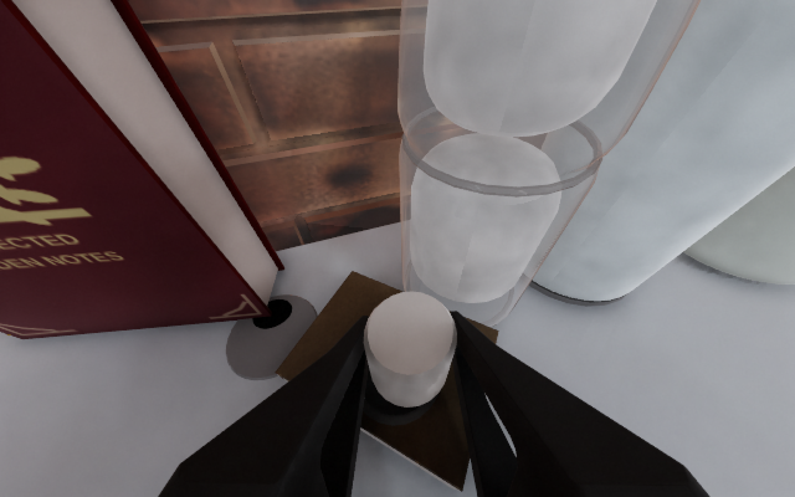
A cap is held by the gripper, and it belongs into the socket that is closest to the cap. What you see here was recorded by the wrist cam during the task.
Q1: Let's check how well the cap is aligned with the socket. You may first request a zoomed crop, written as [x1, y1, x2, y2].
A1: [320, 260, 490, 430]
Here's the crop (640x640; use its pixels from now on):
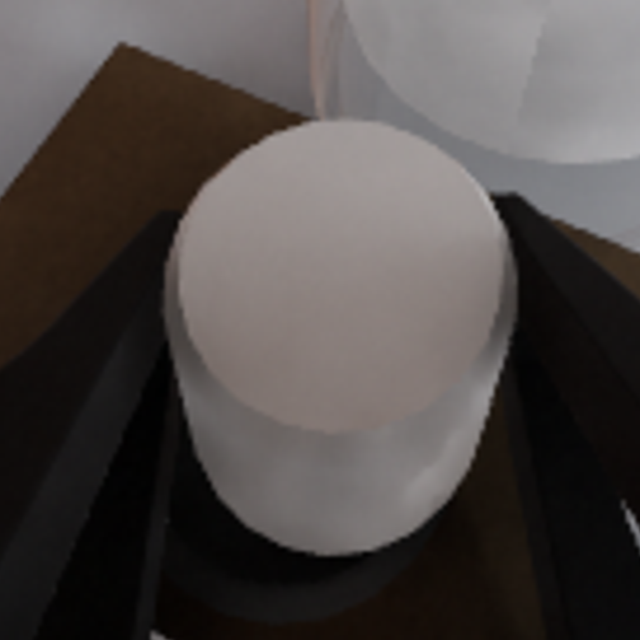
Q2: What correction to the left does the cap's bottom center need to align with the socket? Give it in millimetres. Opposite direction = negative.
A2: 6
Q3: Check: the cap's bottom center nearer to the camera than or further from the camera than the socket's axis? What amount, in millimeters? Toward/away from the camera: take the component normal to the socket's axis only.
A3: 2 mm further
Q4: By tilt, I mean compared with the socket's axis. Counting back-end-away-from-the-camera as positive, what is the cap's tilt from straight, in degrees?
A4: 4 degrees
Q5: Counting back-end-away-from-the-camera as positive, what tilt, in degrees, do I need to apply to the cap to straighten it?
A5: -4 degrees
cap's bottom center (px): (336, 377)
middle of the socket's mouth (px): (290, 401)
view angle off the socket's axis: 16°
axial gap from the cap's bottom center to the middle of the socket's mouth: 4 mm
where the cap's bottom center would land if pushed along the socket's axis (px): (336, 388)
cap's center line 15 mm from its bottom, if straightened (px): (338, 332)
